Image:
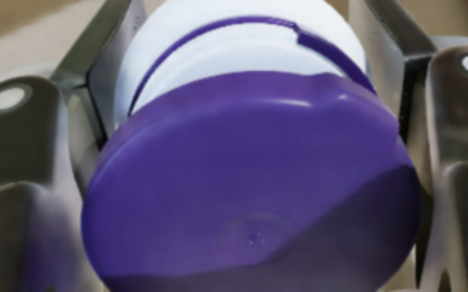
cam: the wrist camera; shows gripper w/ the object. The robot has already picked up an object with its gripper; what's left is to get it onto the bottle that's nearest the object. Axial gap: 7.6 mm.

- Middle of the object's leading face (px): (257, 200)
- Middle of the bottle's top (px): (257, 166)
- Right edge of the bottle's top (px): (378, 143)
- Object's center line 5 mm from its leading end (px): (260, 237)
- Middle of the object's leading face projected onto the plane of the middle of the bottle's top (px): (252, 166)

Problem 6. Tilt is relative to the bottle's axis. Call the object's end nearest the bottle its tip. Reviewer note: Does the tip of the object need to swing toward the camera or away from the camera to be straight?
The tip needs to swing 15° away from the camera.

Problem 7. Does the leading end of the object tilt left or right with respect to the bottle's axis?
Right

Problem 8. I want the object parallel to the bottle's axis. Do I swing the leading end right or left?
Left
